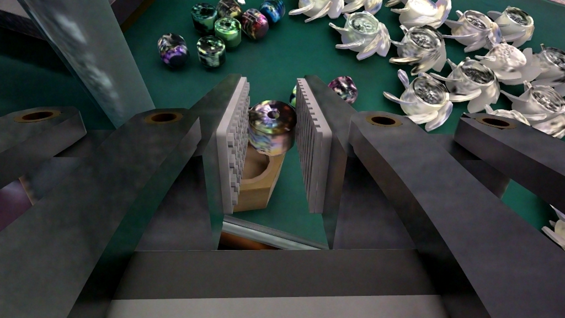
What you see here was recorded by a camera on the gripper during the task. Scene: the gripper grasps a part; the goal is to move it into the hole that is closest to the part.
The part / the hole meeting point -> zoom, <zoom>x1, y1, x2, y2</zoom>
<zoom>170, 70, 330, 230</zoom>
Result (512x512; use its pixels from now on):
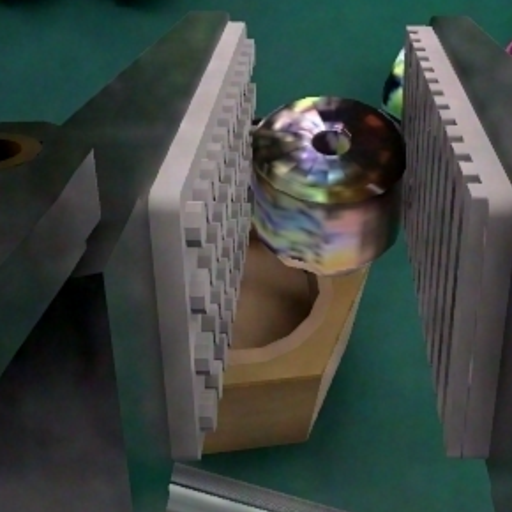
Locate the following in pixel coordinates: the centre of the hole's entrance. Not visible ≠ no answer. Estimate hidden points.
(238, 274)
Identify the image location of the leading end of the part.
(326, 240)
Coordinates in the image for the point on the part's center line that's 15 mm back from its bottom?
(330, 153)
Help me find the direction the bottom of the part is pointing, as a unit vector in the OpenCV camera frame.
[-0.06, 0.65, 0.76]
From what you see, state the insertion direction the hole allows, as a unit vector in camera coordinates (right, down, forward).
[-0.13, 0.47, 0.88]
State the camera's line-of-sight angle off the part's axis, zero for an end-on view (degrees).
43°
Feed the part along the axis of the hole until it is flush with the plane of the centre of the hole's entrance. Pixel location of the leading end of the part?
(313, 308)
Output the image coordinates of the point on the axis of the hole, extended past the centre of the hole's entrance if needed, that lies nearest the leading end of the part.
(239, 201)
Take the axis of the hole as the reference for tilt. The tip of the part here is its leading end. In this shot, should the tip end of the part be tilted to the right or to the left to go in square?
It should be tilted to the left.
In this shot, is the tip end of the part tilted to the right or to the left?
It's tilted to the right.
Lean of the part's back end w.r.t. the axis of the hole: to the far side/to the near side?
Far side
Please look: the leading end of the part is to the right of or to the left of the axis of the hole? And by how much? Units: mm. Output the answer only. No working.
Right, 11.8 mm
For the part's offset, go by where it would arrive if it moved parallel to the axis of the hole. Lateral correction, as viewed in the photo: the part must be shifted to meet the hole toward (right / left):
Left
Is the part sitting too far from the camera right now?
No
